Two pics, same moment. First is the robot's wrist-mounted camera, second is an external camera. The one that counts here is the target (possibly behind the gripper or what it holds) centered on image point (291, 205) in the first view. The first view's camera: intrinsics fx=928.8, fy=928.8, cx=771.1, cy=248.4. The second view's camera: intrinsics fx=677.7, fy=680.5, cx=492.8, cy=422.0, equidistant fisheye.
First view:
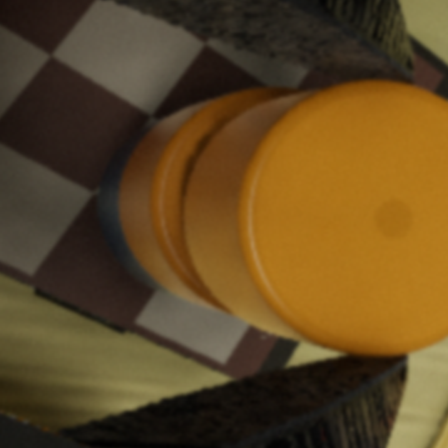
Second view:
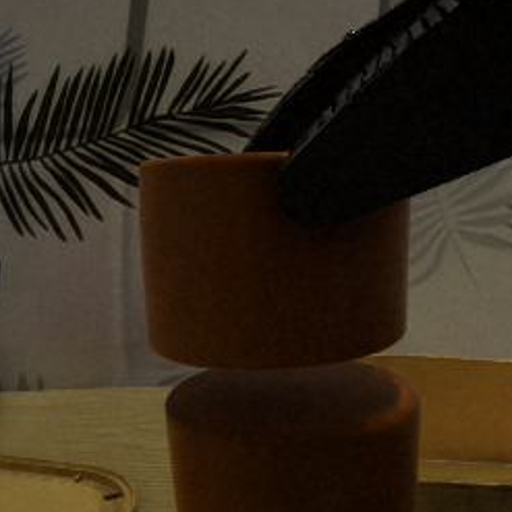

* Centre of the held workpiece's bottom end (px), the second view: (277, 335)
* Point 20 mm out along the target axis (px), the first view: (323, 206)
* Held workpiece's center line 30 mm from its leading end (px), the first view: (378, 219)
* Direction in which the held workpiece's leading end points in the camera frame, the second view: [-0.06, 0.93, 0.36]
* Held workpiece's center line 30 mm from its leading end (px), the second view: (275, 188)
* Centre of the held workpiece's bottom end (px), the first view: (320, 217)
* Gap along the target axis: 0.0110 m
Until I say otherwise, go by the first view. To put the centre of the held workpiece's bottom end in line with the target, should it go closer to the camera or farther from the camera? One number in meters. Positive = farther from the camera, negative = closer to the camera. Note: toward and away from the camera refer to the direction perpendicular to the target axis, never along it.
-0.0026
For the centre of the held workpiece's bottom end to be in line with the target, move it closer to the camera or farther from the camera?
Closer
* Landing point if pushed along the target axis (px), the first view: (303, 217)
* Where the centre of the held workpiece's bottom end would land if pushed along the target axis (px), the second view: (277, 386)
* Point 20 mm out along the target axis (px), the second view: (292, 293)
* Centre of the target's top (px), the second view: (292, 388)
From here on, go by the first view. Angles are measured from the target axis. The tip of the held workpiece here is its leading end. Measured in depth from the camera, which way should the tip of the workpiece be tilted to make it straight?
Away from the camera
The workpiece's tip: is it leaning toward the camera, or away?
toward
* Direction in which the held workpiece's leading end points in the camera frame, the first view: [-0.72, -0.03, 0.69]
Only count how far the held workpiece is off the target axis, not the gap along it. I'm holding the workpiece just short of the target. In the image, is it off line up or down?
down
